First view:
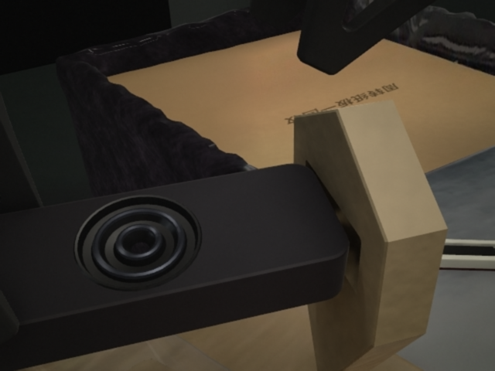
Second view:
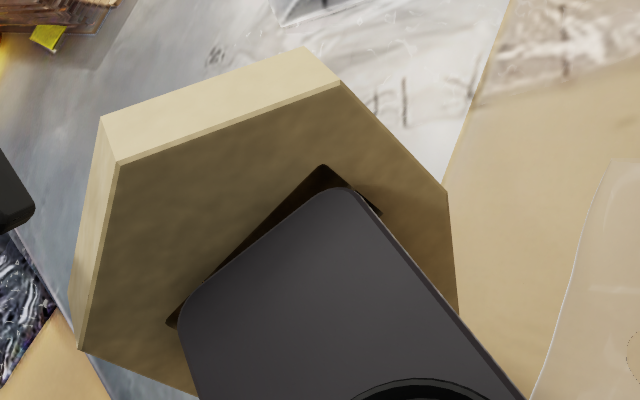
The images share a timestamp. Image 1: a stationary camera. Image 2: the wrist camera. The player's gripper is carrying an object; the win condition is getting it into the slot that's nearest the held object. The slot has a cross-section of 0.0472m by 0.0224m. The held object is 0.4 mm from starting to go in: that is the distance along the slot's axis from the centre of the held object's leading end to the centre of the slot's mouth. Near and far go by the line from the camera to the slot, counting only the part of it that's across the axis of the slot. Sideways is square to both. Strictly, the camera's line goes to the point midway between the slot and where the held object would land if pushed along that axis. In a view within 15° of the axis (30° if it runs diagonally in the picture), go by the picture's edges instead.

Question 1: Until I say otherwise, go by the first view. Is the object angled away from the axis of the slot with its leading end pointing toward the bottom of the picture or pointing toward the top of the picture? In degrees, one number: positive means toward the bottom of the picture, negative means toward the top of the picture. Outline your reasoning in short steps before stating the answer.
Leading end at (329, 223)
50 mm back along its center line: (181, 251)
If it were straight, that would be at (182, 254)
The difference has a component of 3.6 px toward the top of the picture
At about 3.17 px/mm, that's 3.6 / 3.17 = 1.1 mm
Its tail end leans asin(1.1 / 50) = 1° that way, so its leading end points toward the bottom of the picture
Final answer: 1

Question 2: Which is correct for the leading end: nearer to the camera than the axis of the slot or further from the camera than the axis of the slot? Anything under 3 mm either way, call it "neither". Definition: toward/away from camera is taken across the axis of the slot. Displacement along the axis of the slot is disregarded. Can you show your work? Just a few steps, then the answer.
The first view: leading end at (329, 223), slot at (329, 221)
The second view: leading end at (279, 264), slot at (275, 266)
Let g be the gap along the axis, d the offset away from the first view's camera, and s the offset downward in the first view
s ≈ 0.5 mm
In the first view it looks 0.1 mm out along the axis: 0.95 g + 0.32 d = 0.1
In the second view it looks 0.8 mm across the axis (right is positive): -0.48 d + 0.88 s = 0.8
Solving: g = 0.4 mm, d = -0.8 mm
Final answer: neither

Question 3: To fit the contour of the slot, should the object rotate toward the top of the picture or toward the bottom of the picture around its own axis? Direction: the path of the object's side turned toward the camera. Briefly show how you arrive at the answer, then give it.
Across its leading end, its midline runs from (310, 185) to (350, 266)
Matched to the slot, that would run from (310, 191) to (351, 259)
So it's rolled about 8° toward the bottom of the picture
Final answer: Up
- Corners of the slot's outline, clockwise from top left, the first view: (305, 157), (361, 240), (356, 294), (304, 207)
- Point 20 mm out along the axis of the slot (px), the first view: (272, 233)
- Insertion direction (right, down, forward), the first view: [0.96, -0.19, 0.20]
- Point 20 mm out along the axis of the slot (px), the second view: (313, 331)
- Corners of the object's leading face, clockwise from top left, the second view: (179, 295), (326, 181), (369, 235), (235, 340)
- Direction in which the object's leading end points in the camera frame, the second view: [-0.38, -0.53, 0.76]
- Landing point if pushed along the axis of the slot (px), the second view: (278, 263)
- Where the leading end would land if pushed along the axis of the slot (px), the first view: (330, 223)

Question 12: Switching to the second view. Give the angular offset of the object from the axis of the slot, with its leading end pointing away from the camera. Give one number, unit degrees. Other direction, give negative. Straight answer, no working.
1
